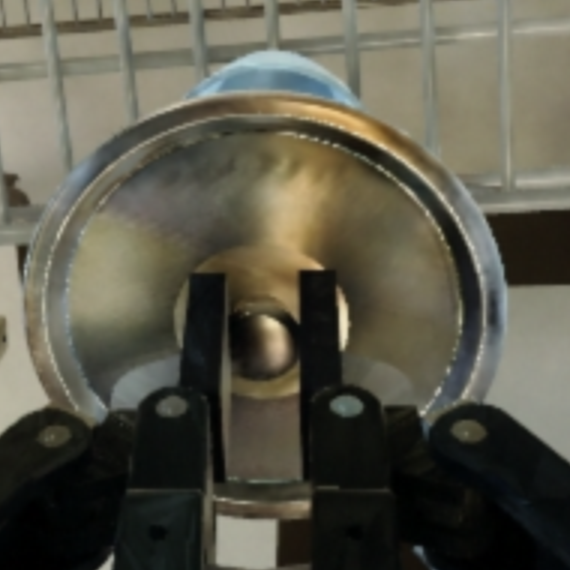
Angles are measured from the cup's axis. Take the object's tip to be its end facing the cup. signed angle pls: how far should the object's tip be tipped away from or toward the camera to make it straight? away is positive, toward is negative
+5°
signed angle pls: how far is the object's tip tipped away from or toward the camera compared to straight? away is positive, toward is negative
-5°
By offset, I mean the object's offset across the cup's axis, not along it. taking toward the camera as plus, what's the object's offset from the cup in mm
-27 mm
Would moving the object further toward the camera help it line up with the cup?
Yes
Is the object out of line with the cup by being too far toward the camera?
No
